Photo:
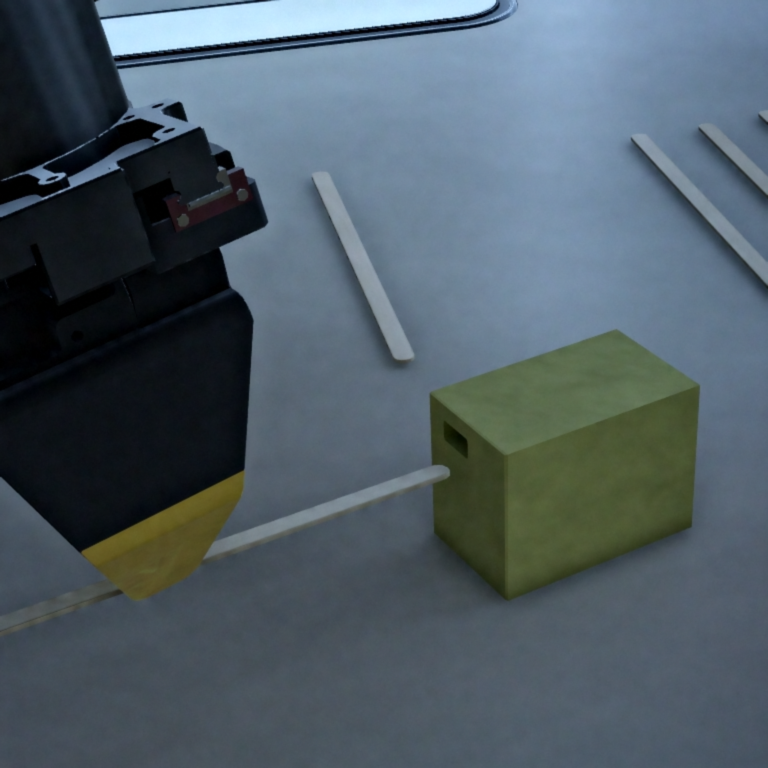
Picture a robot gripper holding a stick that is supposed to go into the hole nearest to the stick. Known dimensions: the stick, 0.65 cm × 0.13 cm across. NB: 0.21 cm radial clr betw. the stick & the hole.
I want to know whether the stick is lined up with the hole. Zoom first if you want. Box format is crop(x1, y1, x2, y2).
crop(310, 330, 540, 560)
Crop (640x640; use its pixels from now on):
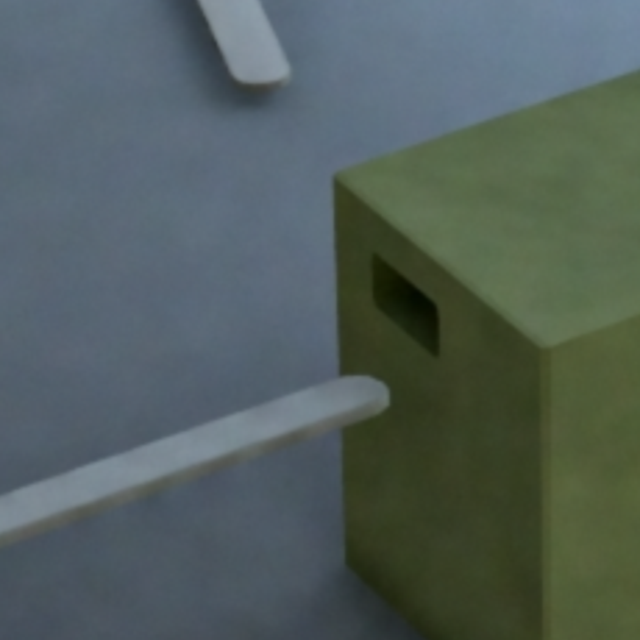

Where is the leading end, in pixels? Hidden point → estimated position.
[382, 387]

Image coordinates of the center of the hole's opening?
[405, 304]

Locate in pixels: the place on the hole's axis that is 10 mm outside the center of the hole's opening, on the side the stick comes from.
[303, 340]

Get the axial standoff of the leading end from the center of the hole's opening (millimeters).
7.1

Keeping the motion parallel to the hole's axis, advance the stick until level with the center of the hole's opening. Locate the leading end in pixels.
[454, 361]

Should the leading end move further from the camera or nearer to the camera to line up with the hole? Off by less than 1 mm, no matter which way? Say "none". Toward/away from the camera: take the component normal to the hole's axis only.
further

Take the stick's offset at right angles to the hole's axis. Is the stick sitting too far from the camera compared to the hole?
No
